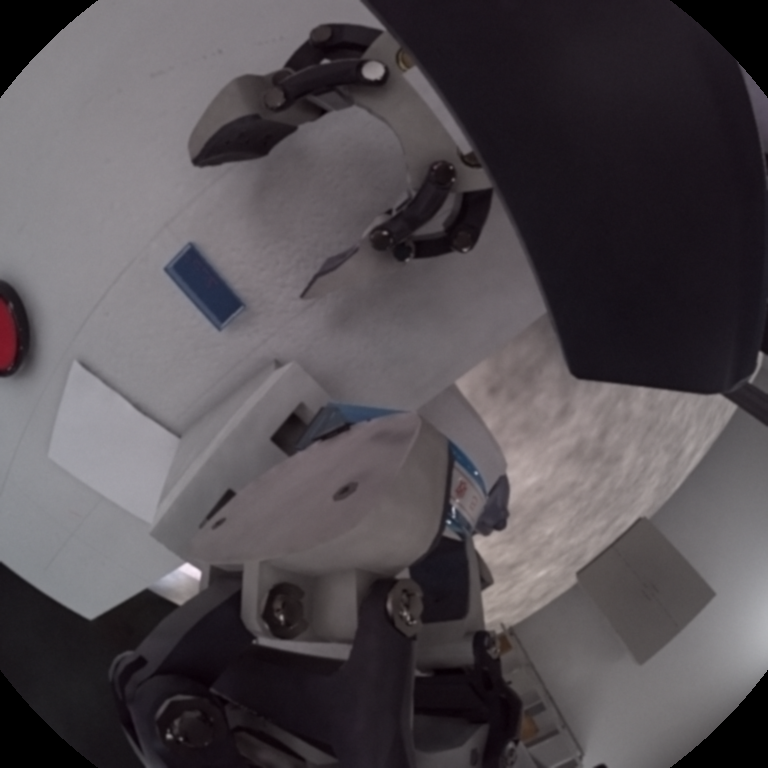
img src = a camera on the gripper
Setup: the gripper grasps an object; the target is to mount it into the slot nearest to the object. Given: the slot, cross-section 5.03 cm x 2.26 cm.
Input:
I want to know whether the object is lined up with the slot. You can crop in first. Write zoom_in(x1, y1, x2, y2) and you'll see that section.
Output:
zoom_in(170, 310, 520, 660)
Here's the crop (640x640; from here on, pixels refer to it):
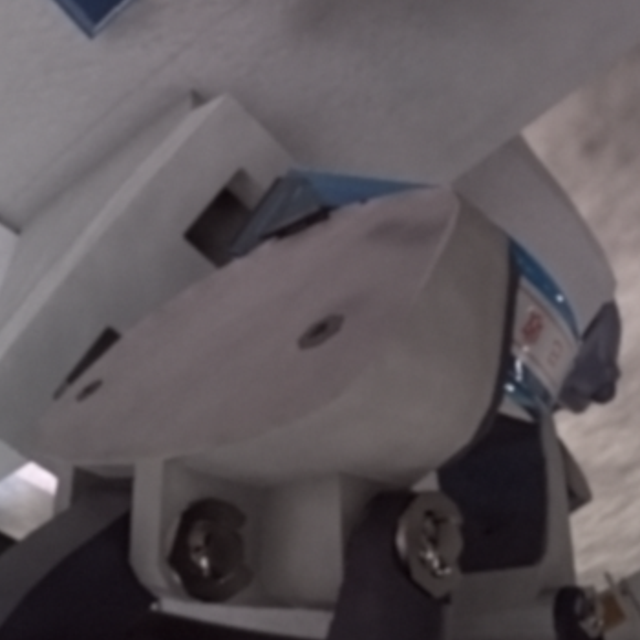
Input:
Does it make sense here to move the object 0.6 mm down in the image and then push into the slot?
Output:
Not yet. Tilt the object's tail end 4.2 degrees towards the camera, pivoting on its leading end. Roll it 3.6 degrees clockwise, as seen from its tail end. Then make that move, and push it straight in.
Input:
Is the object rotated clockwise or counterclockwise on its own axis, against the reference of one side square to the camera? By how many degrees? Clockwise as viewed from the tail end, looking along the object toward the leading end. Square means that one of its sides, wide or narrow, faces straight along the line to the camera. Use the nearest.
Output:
Clockwise, 20.4 degrees
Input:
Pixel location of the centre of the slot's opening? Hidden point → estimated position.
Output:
(283,267)
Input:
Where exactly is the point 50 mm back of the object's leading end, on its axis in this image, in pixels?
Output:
(503,320)
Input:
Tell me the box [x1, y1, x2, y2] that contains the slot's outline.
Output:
[181, 165, 373, 358]
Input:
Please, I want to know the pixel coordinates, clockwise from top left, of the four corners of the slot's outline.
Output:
(240,165), (373,291), (325,358), (181,235)
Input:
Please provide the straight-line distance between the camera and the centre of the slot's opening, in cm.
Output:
15.3 cm
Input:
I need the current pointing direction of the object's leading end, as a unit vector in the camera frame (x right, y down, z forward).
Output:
[-0.60, 0.04, 0.80]
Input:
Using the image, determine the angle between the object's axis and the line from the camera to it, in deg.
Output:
32.7 degrees
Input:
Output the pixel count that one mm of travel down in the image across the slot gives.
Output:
4.0
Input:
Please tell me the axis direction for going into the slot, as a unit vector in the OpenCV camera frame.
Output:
[-0.55, 0.09, 0.83]
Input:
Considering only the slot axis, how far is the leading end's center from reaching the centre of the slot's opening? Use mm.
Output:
24.6 mm
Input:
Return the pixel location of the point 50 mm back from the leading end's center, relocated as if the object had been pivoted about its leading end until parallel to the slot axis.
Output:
(488,310)
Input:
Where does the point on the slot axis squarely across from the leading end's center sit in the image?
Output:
(329,278)
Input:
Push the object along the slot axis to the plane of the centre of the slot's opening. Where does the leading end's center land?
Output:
(282,264)
